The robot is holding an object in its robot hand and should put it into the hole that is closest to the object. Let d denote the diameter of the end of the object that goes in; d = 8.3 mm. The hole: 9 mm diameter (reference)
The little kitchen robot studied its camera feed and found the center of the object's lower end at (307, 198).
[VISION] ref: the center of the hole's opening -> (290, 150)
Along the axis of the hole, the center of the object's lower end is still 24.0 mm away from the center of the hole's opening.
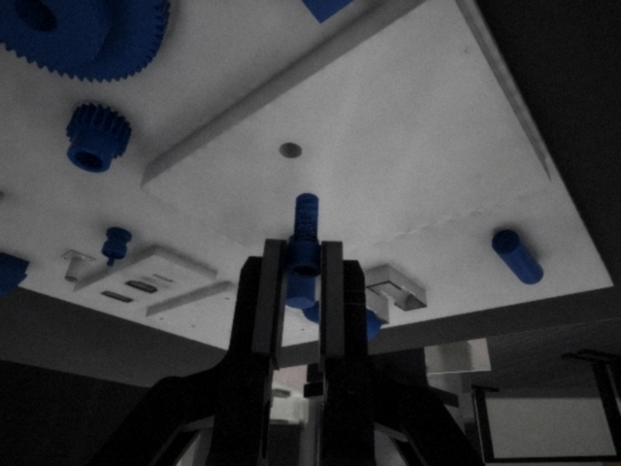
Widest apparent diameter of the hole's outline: 23 px
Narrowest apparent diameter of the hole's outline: 15 px
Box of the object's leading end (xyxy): [296, 192, 318, 205]
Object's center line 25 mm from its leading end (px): (303, 260)
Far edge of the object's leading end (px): (306, 205)
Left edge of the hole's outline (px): (279, 149)
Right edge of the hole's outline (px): (301, 151)
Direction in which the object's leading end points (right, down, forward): [0.05, -0.87, 0.50]
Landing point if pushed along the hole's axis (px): (310, 148)

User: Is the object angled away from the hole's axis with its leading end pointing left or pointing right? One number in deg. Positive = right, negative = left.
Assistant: 0.2

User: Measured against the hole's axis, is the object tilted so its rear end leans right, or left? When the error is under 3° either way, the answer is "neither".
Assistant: neither

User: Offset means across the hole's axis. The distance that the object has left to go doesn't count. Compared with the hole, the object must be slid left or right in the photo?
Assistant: Left

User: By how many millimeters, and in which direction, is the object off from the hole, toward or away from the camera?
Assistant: 2 mm toward the camera

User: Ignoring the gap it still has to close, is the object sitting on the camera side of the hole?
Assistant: Yes
